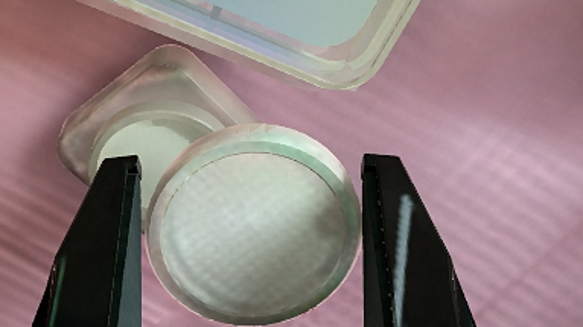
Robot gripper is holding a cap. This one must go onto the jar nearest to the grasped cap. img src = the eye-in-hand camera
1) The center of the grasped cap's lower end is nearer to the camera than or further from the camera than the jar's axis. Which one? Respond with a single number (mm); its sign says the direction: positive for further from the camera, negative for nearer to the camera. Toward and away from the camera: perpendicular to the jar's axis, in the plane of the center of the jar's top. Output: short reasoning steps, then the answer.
Leading end at [253, 220], jar at [161, 172]
Gap along the axis ≈ 22.5 mm
Pushed straight on, it lands at [253, 139]
Its miss has a component of 40.5 px nearer to the camera
Scale that way ≈ 4.83 px/mm
Offset = 40.5 / 4.83 = 8.4 mm
=> -8.4

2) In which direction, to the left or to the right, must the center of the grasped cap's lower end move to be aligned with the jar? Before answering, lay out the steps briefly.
Leading end at [253, 220], jar at [161, 172]
Gap along the axis ≈ 22.5 mm
Pushed straight on, it lands at [253, 139]
Its miss has a component of 89.0 px to the right
Scale that way ≈ 5.81 px/mm
Offset = 89.0 / 5.81 = 15.3 mm
=> left

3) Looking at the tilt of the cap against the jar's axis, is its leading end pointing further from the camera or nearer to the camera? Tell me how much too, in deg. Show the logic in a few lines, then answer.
Leading end at [253, 220]
10 mm back along its center line: [253, 247]
If it were straight, that would be at [252, 263]
The difference has a component of 14.9 px nearer to the camera
At about 5.55 px/mm, that's 14.9 / 5.55 = 2.7 mm
Its back end leans asin(2.7 / 10) = 16° that way, so its leading end points further from the camera
=> 16° further
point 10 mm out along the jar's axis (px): [156, 206]
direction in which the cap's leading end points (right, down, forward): [0.07, -0.32, 0.94]
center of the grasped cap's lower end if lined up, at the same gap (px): [148, 254]
